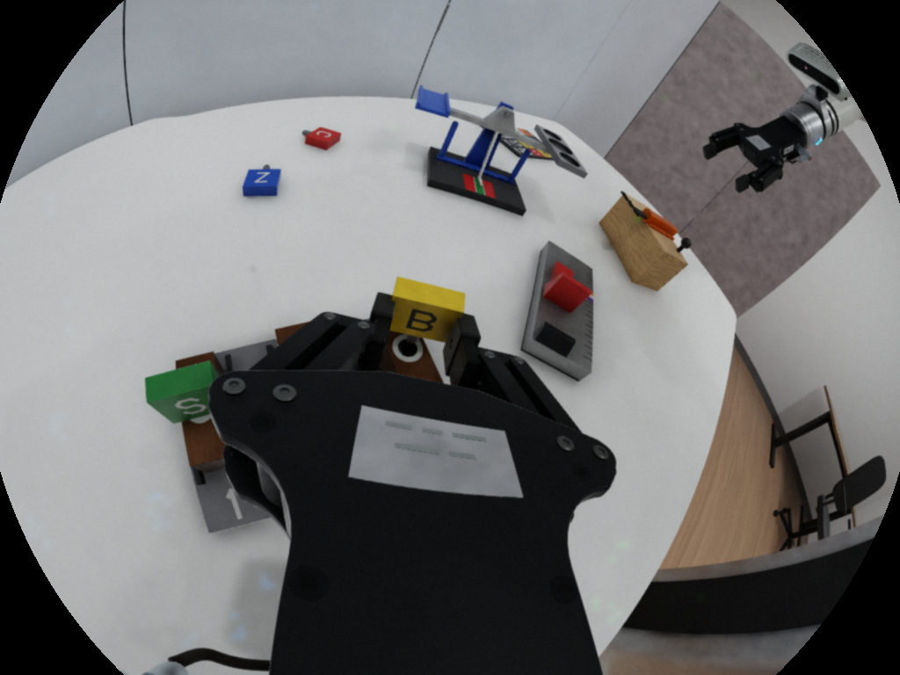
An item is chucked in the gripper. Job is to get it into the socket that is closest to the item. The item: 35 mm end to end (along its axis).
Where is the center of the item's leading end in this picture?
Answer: [411, 339]
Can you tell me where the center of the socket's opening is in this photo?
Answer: [407, 348]
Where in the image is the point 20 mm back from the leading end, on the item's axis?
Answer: [421, 315]
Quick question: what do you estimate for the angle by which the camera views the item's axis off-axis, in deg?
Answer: 30°
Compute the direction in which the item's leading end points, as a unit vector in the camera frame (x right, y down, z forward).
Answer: [-0.29, 0.47, 0.83]
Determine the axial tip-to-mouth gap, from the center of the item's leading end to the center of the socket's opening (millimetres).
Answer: 2 mm
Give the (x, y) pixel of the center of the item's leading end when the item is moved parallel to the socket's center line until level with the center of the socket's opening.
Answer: [410, 341]
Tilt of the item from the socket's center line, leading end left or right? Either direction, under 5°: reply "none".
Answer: none
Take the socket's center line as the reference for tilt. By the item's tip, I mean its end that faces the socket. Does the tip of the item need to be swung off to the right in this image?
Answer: No.
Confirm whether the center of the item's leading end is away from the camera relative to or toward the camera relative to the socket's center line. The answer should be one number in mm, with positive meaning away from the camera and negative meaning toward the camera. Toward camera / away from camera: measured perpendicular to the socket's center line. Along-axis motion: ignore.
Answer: 4
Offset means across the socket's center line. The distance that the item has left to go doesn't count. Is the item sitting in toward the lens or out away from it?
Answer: out
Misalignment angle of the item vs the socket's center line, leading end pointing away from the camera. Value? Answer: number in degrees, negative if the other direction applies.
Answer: 4
